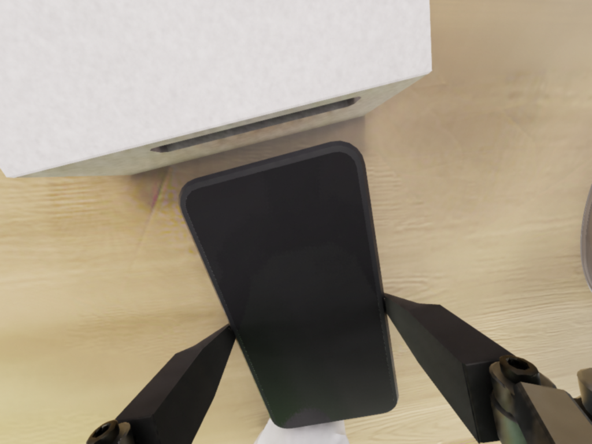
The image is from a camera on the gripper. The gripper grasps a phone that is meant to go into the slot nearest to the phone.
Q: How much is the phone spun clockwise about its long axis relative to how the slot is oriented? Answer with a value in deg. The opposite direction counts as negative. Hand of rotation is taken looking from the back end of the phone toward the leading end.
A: -6
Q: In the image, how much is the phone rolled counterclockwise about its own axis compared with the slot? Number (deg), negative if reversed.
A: 6
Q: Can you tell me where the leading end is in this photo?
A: (262, 160)
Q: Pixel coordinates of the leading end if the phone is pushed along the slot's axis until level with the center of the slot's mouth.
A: (253, 128)
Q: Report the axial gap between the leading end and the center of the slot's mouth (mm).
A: 13 mm
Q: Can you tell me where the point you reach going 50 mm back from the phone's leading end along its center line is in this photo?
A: (292, 263)
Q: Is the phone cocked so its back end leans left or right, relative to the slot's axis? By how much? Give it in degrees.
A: 0°
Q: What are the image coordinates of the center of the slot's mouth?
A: (258, 125)
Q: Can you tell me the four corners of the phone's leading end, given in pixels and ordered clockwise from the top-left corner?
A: (180, 181), (345, 137), (339, 140), (193, 180)
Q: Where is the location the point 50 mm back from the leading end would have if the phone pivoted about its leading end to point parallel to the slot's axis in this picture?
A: (291, 262)
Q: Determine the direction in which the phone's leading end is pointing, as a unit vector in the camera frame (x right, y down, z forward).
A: [-0.25, -0.93, -0.27]
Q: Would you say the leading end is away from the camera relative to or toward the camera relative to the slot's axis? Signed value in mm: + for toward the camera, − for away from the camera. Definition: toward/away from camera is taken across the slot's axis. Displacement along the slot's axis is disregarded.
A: -2
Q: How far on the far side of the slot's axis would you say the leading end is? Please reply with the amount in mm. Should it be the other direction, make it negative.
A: 2
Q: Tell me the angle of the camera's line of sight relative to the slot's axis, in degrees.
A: 77°
